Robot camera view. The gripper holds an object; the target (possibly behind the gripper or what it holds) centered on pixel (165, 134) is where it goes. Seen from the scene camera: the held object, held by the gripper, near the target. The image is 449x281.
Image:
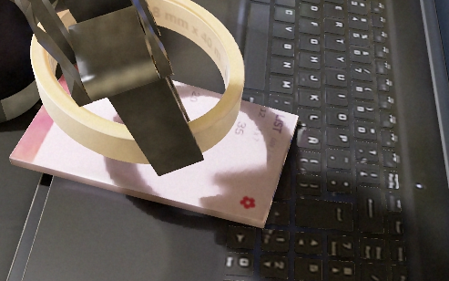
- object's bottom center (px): [143, 83]
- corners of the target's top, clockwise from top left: [75, 52], [299, 114], [266, 226], [5, 157]
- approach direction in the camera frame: [-0.22, 0.56, 0.80]
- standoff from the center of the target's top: 4.95 cm
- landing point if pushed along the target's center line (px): [148, 146]

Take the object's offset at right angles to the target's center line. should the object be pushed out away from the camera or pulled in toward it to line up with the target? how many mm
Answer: pushed out away from the camera, 8.3 mm

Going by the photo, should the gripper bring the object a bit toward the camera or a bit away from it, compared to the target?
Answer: A bit away from the camera, 8.3 mm.

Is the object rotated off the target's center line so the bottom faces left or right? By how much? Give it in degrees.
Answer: left, 1.5°

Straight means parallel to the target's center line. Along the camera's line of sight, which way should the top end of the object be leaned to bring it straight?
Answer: Away from the camera

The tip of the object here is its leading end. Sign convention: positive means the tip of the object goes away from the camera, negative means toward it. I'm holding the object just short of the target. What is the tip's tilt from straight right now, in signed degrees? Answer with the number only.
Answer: 5.1

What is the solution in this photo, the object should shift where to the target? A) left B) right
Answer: B

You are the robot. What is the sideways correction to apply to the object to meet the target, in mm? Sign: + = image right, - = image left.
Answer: +9.6 mm
